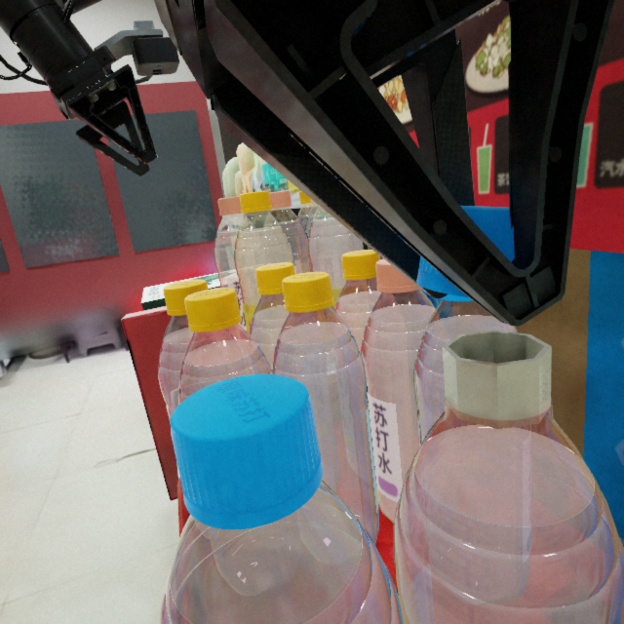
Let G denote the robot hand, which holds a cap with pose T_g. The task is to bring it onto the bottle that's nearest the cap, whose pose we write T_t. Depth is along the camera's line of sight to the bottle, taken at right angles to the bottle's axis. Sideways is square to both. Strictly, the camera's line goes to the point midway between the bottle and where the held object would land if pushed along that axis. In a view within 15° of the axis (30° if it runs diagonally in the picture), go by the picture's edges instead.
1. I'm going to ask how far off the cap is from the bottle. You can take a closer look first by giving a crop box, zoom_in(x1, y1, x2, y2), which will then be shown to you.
zoom_in(350, 120, 610, 380)
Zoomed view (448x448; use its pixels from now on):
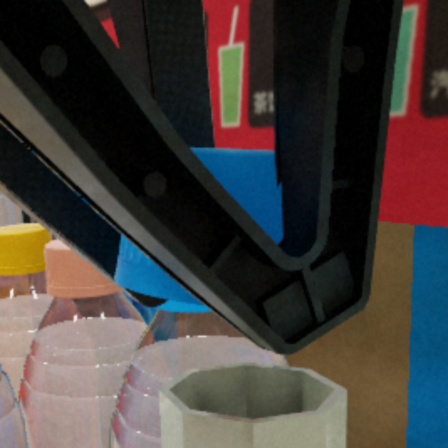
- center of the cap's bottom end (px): (224, 288)

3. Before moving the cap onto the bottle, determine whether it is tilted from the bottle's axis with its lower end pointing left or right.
left

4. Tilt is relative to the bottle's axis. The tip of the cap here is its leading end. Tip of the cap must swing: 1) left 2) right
2
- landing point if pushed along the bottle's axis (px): (227, 388)
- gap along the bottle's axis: 15.5 mm
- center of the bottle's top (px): (248, 389)

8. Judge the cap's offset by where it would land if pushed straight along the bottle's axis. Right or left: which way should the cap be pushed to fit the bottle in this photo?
It should be pushed to the right.

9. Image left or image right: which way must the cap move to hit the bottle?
Image right
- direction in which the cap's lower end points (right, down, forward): [-0.04, 0.97, 0.24]

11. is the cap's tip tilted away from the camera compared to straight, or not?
no

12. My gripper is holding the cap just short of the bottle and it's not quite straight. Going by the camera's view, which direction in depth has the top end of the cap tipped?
Away from the camera
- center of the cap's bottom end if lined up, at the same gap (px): (246, 288)
